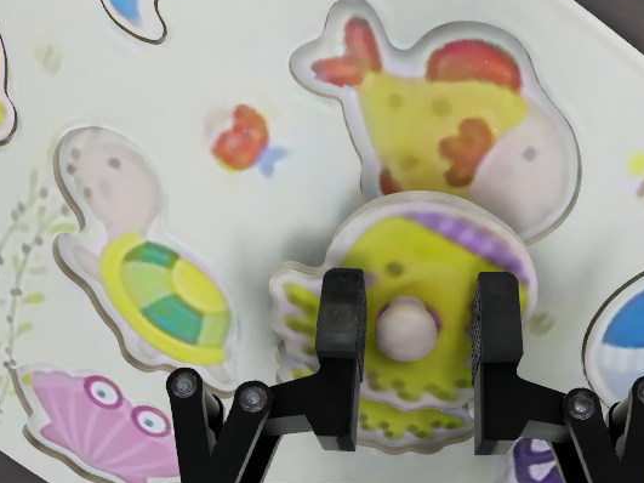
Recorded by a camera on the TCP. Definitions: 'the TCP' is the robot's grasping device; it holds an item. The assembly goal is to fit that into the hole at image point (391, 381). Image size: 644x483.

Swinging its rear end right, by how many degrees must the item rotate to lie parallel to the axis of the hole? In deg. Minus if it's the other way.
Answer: 1.7

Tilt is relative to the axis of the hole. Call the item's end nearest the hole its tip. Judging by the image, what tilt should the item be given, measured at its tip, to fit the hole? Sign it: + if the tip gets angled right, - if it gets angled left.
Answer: -1.7°

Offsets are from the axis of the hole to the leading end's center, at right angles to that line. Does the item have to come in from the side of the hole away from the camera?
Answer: No

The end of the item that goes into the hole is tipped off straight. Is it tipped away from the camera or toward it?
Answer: toward

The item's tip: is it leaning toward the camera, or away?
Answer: toward
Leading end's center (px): (405, 313)
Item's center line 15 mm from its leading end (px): (404, 355)
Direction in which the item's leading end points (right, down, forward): [0.05, -0.30, 0.95]
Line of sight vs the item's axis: 35.8°
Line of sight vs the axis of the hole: 38.7°
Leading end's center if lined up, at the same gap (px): (391, 411)
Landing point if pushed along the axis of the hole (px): (405, 285)
